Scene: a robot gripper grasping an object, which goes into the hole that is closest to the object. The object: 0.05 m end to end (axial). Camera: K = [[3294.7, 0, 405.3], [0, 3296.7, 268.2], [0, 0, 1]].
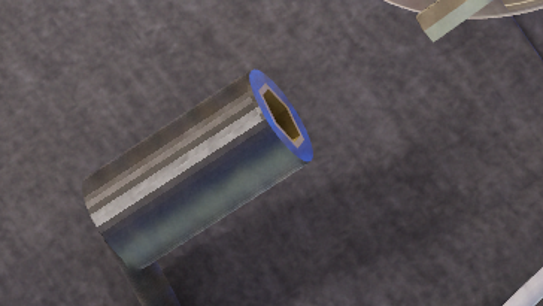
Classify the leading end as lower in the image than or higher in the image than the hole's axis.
Lower

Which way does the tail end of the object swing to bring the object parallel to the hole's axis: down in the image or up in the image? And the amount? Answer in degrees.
Down, 2°

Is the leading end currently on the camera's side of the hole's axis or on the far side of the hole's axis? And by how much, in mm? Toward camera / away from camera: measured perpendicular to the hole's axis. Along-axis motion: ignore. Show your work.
Leading end at [425, 28], hole at [281, 115]
Gap along the axis ≈ 26.3 mm
Pushed straight in, it lands at [288, 116]
Its miss has a component of 5.4 px away from the camera
Scale that way ≈ 1.73 px/mm
Offset = 5.4 / 1.73 = 3.1 mm
=> Far side, 3.1 mm

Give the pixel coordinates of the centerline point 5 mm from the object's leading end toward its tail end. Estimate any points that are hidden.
[451, 10]

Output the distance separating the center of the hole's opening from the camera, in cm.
51.9 cm

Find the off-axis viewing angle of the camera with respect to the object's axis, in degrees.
80°

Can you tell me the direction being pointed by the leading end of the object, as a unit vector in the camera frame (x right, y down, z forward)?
[-0.80, 0.55, 0.22]

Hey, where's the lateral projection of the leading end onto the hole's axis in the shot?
[418, 27]
